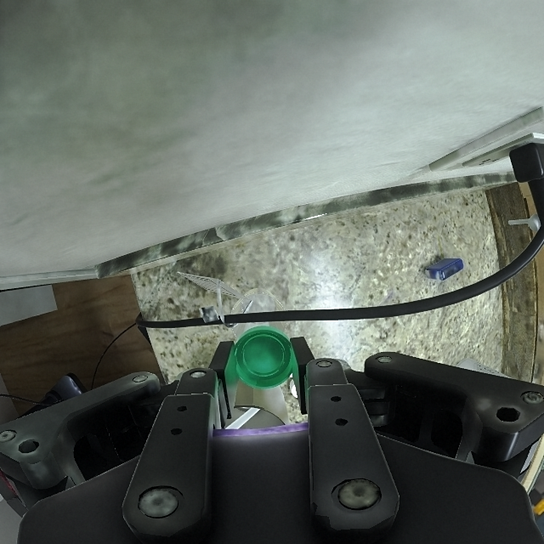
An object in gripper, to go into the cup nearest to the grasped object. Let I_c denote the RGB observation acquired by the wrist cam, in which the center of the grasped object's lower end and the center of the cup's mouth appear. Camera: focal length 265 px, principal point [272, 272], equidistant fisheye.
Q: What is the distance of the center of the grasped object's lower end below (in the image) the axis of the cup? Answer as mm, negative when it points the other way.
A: -9.5

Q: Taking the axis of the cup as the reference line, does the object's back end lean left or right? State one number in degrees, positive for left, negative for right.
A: +1

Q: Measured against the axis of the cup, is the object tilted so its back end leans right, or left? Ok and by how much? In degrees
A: Left, 1°
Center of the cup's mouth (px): [258, 321]
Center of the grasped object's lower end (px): [263, 354]
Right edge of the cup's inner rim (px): [285, 320]
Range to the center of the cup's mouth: 24.3 cm
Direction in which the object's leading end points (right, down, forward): [-0.03, -0.02, 1.00]
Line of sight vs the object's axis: 19°

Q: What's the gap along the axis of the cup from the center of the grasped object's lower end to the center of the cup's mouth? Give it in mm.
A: Unclear from nearly end-on: about 93 to 118 mm. A side view would help.
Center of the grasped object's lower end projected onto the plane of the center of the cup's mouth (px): [261, 311]
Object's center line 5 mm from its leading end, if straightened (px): [263, 357]
